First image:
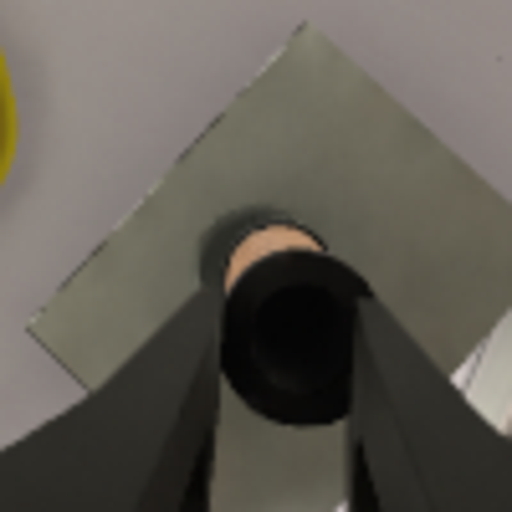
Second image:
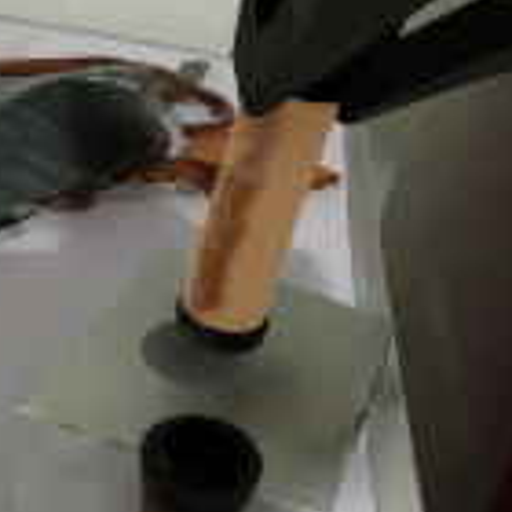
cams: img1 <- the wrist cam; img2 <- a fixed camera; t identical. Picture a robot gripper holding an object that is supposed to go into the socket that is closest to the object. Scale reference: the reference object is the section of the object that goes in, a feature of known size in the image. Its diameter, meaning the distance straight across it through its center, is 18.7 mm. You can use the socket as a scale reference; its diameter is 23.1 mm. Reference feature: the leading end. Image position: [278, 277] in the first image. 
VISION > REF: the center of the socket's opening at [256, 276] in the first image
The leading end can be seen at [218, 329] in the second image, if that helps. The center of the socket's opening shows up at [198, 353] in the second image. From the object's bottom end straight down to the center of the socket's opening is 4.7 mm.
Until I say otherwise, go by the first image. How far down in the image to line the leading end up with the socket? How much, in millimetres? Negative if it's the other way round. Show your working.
Leading end at [278, 277], socket at [256, 276]
Gap along the axis ≈ 4.7 mm
Pushed straight in, it lands at [278, 273]
Its miss has a component of 2.7 px up in the image
Scale that way ≈ 6.16 px/mm
Offset = 2.7 / 6.16 = 0.4 mm
Answer: 0.4
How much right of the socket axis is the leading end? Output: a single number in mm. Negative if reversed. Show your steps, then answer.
Leading end at [278, 277], socket at [256, 276]
Gap along the axis ≈ 4.7 mm
Pushed straight in, it lands at [278, 273]
Its miss has a component of 21.4 px right
Scale that way ≈ 5.97 px/mm
Offset = 21.4 / 5.97 = 3.6 mm
Answer: 3.6
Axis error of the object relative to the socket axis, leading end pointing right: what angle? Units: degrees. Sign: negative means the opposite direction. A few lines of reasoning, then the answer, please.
Leading end at [278, 277]
50 mm back along its center line: [286, 318]
If it were straight, that would be at [273, 328]
The difference has a component of 13.5 px right
At about 8.8 px/mm, that's 13.5 / 8.8 = 1.5 mm
Its back end leans asin(1.5 / 50) = 2° that way, so its leading end points left
Answer: -2
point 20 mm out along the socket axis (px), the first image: [252, 292]
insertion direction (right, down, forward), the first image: [0.03, 0.16, 0.99]
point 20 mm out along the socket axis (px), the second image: [217, 264]
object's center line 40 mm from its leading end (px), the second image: [269, 138]
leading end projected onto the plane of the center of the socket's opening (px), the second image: [214, 349]
